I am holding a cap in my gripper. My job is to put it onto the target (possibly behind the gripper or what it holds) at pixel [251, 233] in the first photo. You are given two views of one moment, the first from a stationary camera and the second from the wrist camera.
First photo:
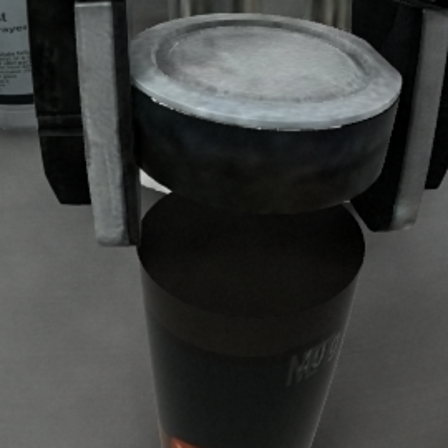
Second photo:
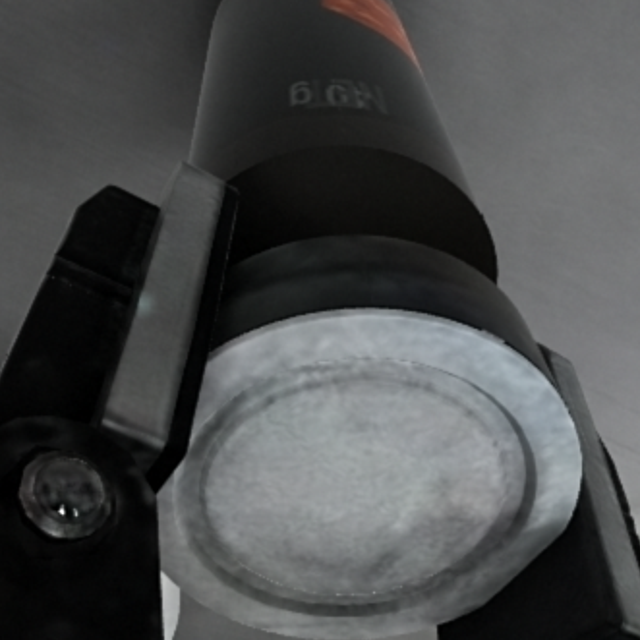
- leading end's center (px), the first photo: (256, 131)
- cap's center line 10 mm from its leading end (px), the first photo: (262, 72)
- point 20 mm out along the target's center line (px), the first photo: (256, 130)
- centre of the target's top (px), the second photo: (332, 296)
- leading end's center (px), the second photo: (342, 409)
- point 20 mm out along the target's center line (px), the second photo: (344, 411)
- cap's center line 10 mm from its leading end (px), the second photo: (350, 479)
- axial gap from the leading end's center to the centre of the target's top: 19.6 mm
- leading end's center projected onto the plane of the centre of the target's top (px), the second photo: (331, 297)
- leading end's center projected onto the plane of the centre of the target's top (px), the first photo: (251, 232)
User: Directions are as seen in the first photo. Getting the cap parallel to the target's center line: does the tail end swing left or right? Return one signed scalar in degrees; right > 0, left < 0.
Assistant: -3
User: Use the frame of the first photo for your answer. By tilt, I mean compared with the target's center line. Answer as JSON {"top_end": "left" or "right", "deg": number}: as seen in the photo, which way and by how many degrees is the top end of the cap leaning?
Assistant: {"top_end": "right", "deg": 3}
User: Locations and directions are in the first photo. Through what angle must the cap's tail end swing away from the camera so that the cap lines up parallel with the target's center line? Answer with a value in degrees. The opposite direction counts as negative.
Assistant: 3
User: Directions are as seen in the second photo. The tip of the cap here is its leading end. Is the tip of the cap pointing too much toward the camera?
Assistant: No
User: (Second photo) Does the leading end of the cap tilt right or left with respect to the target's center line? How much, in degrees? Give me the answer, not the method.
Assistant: 0°
